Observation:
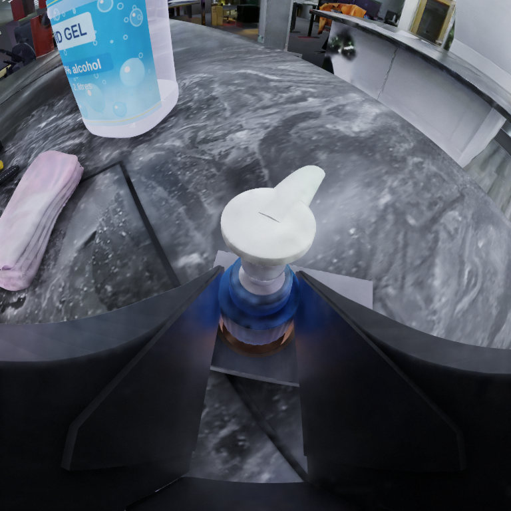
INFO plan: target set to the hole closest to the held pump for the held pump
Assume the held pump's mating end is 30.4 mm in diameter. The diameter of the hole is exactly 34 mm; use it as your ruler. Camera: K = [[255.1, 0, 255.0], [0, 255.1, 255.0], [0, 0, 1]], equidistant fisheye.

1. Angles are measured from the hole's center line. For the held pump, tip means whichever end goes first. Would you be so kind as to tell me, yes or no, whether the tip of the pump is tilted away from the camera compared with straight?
No
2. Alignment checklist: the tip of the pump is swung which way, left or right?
right
